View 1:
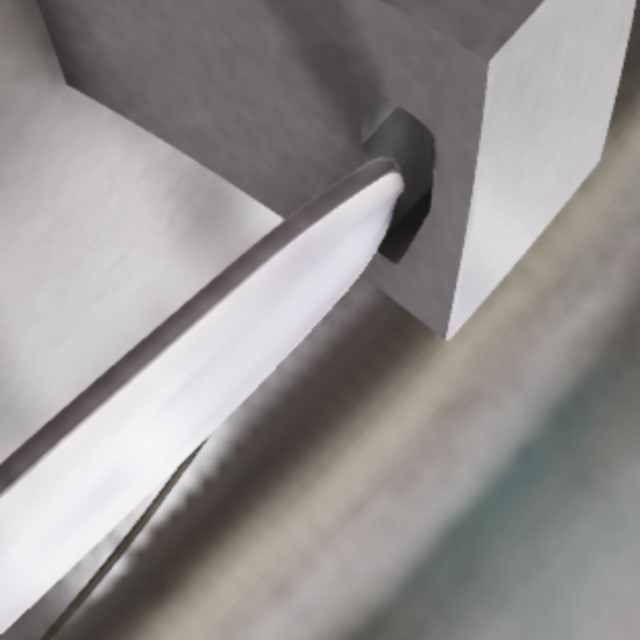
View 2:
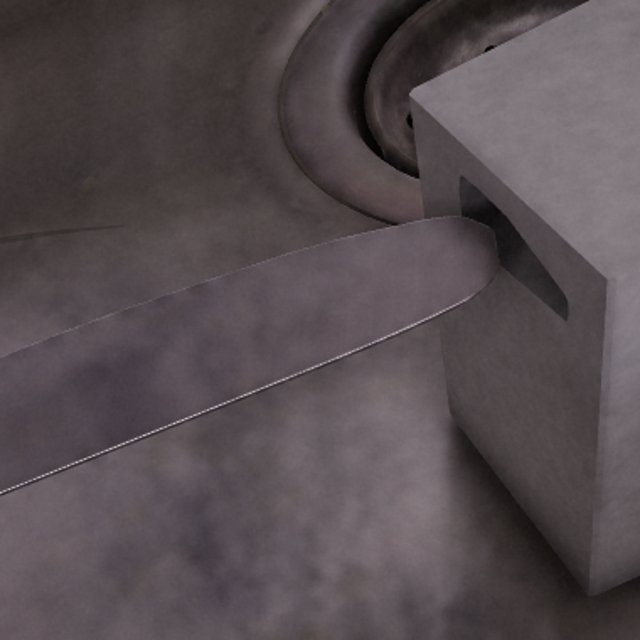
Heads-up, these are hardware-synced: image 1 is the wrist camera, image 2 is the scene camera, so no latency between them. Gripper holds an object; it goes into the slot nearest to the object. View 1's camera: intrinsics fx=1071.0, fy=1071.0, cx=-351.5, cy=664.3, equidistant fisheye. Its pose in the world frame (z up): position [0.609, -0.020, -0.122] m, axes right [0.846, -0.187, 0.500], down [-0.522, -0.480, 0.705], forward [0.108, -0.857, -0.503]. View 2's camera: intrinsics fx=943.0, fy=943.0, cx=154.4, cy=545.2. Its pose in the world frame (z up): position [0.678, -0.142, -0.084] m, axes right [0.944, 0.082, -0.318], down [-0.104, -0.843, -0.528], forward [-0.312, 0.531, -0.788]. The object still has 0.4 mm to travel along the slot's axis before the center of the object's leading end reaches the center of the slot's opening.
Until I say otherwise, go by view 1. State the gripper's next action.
Tilt the object's tail end 5° away from the camera, pivoting on its leading end. Move the object 1.9 mm away from the camera. Then slide it straight in.
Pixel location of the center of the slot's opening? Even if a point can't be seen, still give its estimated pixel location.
(395, 189)
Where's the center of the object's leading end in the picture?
(399, 183)
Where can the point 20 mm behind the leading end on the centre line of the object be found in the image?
(254, 335)
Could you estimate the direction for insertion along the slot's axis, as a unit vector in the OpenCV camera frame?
[0.71, -0.67, -0.23]
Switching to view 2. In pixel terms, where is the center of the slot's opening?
(510, 248)
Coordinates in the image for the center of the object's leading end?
(496, 236)
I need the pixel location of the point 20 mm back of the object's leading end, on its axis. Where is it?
(299, 314)
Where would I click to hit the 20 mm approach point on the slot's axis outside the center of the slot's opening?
(318, 341)
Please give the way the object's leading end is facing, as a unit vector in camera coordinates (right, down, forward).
[0.93, -0.35, -0.10]
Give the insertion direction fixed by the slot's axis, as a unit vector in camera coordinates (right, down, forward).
[0.90, -0.42, -0.08]
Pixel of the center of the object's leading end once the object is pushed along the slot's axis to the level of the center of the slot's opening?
(500, 234)
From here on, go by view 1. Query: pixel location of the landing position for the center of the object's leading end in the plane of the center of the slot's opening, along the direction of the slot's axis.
(402, 180)
